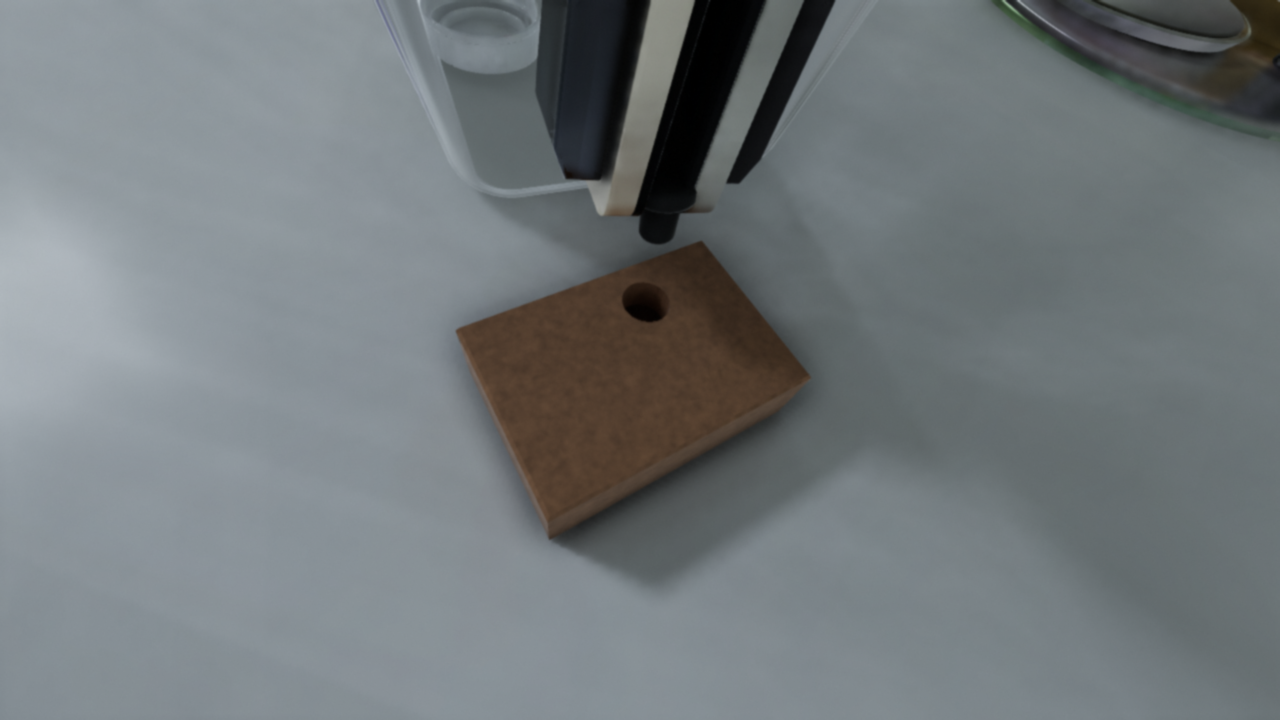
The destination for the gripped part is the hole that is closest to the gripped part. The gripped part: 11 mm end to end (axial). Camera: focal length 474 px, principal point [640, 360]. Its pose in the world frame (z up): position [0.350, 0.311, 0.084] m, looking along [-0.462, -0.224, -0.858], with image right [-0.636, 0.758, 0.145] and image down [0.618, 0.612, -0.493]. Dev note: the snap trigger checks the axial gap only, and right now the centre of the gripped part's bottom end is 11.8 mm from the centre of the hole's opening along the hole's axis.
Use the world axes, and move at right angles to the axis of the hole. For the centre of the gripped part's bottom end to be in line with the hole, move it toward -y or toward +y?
+y
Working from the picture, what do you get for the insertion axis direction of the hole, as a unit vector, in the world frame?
[0.00, 0.00, -1.00]
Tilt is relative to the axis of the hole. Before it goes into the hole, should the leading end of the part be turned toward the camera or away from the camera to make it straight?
away
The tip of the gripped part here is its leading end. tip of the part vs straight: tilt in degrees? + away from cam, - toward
-6.8°
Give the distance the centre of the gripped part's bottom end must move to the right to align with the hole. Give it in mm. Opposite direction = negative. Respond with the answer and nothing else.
1
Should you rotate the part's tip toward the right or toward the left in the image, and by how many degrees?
Toward the left, 3.6°
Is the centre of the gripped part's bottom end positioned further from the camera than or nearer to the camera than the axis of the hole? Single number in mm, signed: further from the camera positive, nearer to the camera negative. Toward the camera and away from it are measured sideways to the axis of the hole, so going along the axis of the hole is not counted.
5
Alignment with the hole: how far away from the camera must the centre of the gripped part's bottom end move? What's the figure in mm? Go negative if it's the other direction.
-5
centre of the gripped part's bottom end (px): [656, 235]
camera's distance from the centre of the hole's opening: 8.7 cm
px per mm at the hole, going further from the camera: 4.3
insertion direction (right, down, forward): [-0.14, 0.49, 0.86]
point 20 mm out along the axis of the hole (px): [667, 219]
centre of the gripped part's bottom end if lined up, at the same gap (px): [657, 257]
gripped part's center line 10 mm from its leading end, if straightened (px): [667, 186]
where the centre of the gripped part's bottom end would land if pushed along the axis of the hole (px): [645, 280]
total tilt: 7.7 degrees
